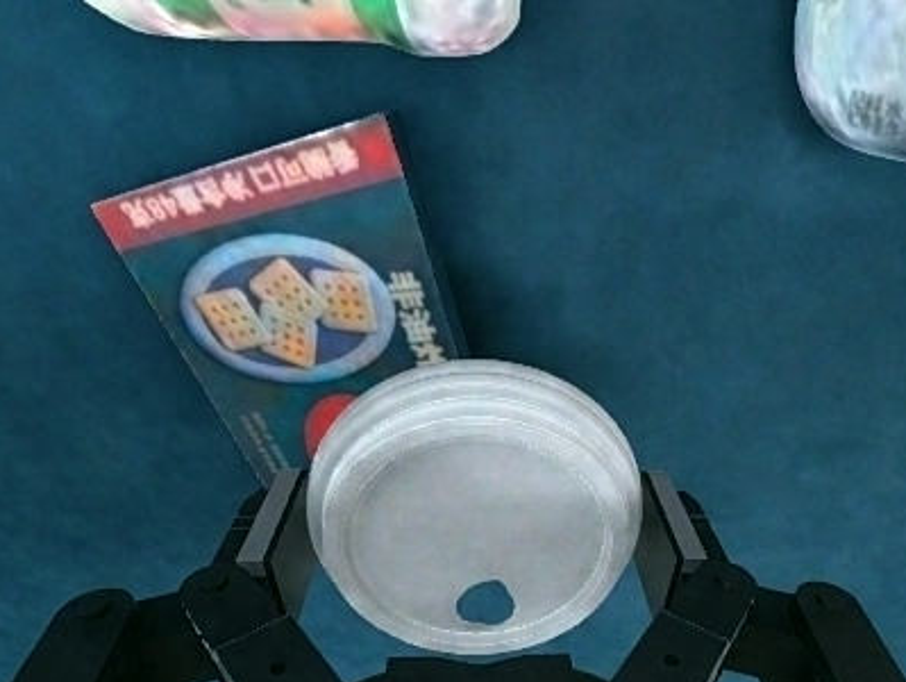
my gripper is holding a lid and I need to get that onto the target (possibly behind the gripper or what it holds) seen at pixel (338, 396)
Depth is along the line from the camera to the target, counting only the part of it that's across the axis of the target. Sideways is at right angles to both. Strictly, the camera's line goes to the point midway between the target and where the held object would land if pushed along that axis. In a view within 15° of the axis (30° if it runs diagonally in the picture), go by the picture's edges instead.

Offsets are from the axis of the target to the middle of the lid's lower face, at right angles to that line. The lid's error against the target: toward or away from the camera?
Toward
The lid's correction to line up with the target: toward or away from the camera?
Away
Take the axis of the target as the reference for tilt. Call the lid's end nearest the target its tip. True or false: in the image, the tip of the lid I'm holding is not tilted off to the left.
False
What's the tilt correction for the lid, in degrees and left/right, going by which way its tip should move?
5° right
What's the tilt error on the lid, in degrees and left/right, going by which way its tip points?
5° left
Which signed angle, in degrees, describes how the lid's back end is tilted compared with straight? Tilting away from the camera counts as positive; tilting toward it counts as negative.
-4°
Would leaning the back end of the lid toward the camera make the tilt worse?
Yes
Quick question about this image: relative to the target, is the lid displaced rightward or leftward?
It's displaced rightward.
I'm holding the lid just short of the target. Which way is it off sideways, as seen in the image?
Right.
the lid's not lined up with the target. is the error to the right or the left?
to the right
